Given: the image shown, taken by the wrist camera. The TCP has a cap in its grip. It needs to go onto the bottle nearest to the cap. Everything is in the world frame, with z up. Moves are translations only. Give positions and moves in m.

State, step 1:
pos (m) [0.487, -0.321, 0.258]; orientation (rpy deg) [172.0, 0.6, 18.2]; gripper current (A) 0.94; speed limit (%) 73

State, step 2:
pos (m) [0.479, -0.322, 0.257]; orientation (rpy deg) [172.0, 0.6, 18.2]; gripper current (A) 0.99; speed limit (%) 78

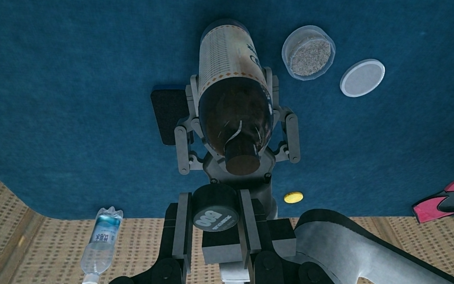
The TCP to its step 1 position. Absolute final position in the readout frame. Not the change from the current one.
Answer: [0.487, -0.321, 0.258]
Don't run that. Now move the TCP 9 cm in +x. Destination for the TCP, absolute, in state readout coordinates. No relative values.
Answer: [0.569, -0.322, 0.257]
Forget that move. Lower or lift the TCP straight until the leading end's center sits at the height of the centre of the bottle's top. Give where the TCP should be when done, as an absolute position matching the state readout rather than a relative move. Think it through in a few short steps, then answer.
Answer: Now at [0.479, -0.322, 0.257]
Move by [0.000, 0.000, -0.022]
x: 0.479 + 0.000 = 0.479
y: -0.322 + 0.000 = -0.322
z: 0.257 - 0.022 = 0.235
Answer: [0.479, -0.322, 0.235]
